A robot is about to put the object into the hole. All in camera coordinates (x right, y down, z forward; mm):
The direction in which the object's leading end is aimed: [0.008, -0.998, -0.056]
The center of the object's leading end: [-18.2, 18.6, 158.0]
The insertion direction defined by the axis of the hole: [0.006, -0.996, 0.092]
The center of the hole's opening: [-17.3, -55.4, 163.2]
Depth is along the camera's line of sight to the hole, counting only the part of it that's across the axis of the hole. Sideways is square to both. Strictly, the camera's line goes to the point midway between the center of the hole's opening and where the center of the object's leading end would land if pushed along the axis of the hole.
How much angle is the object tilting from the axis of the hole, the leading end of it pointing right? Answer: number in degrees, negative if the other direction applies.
-1

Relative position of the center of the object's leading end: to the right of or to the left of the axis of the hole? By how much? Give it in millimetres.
0.2 mm left

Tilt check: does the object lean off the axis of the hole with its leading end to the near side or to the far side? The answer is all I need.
Near side

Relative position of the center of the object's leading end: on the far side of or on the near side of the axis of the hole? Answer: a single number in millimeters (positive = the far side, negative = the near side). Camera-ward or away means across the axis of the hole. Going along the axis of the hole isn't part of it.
1.6
